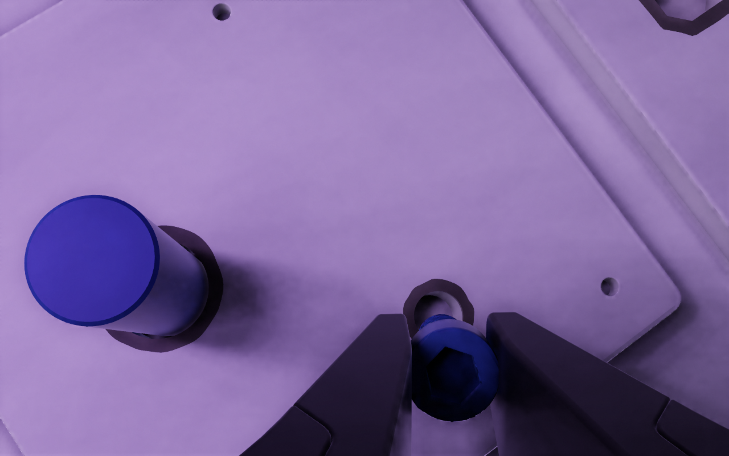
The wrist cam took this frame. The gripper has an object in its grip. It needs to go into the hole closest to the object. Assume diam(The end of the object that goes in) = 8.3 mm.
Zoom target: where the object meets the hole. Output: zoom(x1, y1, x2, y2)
zoom(380, 230, 550, 400)
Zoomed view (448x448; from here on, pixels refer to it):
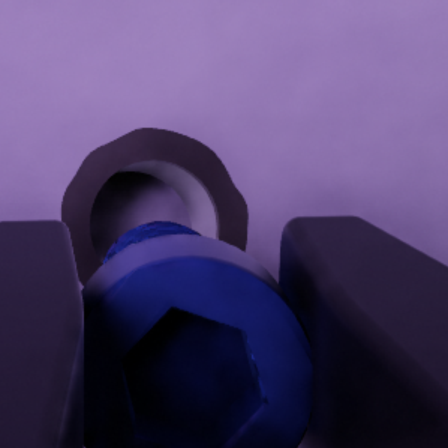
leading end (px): (161, 282)
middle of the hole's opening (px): (154, 225)
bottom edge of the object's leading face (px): (161, 346)
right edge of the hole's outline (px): (219, 225)
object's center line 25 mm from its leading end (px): (186, 358)
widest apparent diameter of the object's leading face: 128 px
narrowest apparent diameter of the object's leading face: 125 px
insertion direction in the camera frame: [-0.07, 0.17, 0.98]
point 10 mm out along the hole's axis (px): (182, 217)
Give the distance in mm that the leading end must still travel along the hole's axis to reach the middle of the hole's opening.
Hard to tell when looking along the axis: about 0 to 10 mm. A side view would settle it.
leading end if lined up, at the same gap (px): (166, 222)
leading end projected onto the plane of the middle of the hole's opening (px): (149, 284)
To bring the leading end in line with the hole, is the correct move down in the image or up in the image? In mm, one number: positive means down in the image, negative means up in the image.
-3.9
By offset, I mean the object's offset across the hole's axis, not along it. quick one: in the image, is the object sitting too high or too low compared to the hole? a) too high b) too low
b
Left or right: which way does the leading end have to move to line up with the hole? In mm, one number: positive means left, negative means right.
-0.4
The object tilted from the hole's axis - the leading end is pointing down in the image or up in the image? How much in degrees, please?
up, 10 degrees
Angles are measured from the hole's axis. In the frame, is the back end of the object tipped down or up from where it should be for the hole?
down
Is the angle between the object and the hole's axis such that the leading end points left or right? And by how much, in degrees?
right, 7 degrees
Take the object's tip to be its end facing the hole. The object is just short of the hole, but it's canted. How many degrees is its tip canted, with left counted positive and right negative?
-7°
